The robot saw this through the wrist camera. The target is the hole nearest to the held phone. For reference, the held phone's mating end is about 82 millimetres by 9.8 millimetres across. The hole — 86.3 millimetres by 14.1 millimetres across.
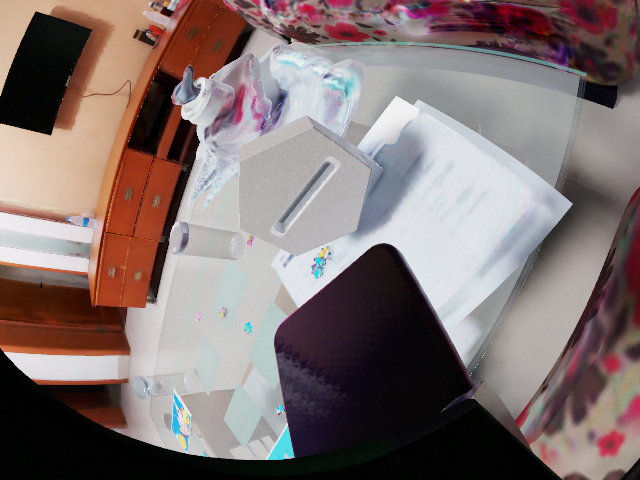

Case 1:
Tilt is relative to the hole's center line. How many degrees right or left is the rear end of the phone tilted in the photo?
2° right.
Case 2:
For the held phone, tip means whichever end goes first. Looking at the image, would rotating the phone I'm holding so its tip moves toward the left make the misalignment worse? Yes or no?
Yes
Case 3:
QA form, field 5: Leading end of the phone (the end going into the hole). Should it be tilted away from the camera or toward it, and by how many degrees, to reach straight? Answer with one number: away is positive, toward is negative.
4°
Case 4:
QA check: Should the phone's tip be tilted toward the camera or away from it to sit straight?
The tip should be tilted 4° away from the camera.
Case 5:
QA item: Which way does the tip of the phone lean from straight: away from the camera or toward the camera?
The tip leans 4° toward the camera.
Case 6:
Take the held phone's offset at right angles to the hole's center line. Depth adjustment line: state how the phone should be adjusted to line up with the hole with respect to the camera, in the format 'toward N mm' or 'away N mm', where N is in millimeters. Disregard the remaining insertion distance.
away 30 mm
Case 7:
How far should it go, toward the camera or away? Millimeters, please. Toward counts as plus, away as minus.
-30 mm
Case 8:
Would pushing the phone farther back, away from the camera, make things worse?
No
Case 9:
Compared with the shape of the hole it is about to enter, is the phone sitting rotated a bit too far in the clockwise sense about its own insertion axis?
Yes
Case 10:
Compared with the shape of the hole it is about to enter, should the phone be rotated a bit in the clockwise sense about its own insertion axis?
No
